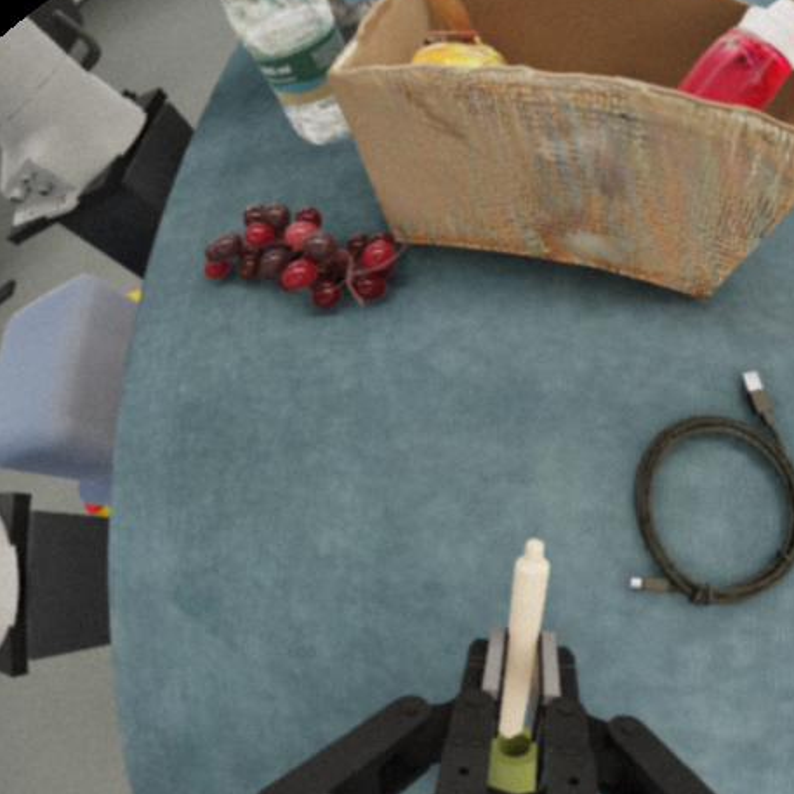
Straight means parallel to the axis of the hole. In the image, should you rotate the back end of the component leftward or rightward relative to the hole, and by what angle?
Leftward, 4°

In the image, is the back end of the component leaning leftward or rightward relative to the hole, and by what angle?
Rightward, 4°

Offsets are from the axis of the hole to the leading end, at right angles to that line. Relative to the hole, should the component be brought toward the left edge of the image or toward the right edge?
It should be brought toward the right edge.

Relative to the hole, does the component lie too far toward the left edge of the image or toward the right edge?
It lies too far toward the left edge.

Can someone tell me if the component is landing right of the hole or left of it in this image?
It's landing left of it.

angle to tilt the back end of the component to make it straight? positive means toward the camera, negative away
-7°

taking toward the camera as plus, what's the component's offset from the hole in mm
+3.3 mm
